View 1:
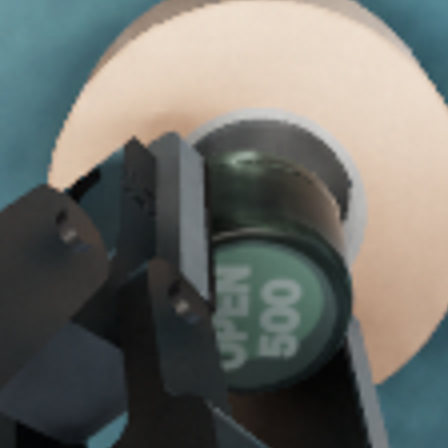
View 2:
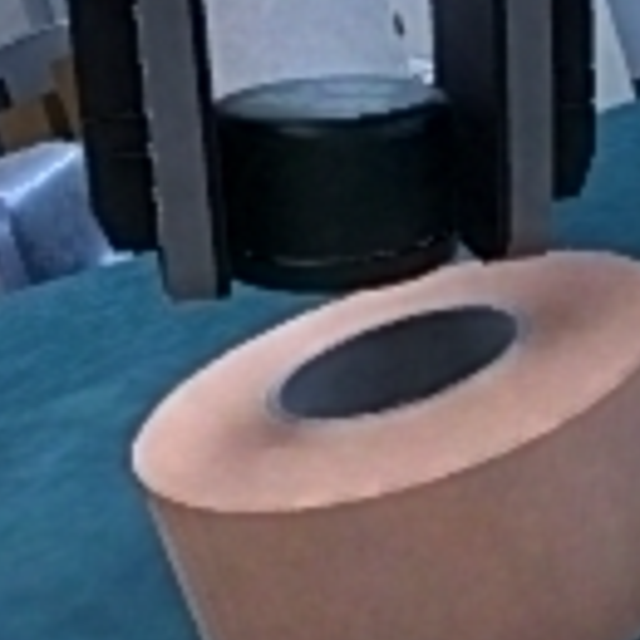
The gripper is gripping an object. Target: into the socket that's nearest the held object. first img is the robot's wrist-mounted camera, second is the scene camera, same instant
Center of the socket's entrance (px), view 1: (260, 212)
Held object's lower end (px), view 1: (243, 234)
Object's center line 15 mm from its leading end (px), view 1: (248, 297)
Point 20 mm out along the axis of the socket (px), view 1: (262, 255)
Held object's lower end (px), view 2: (336, 250)
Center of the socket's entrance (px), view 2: (397, 359)
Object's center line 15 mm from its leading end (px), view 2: (329, 128)
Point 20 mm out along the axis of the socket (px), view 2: (348, 209)
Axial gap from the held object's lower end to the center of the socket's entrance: 16 mm
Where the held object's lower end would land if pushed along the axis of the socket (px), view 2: (375, 370)
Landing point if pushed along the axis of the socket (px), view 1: (243, 202)
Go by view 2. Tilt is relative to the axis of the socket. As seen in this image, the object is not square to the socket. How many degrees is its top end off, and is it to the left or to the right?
15 degrees, to the right
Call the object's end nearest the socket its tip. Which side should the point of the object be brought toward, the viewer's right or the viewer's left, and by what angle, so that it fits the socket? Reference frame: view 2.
The viewer's right, 15°
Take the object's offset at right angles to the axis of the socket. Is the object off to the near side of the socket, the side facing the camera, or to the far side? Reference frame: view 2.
near
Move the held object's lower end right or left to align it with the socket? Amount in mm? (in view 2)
Right, 3 mm
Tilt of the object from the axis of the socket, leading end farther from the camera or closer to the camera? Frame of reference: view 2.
Farther
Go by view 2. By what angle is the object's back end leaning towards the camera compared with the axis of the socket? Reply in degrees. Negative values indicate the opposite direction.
6
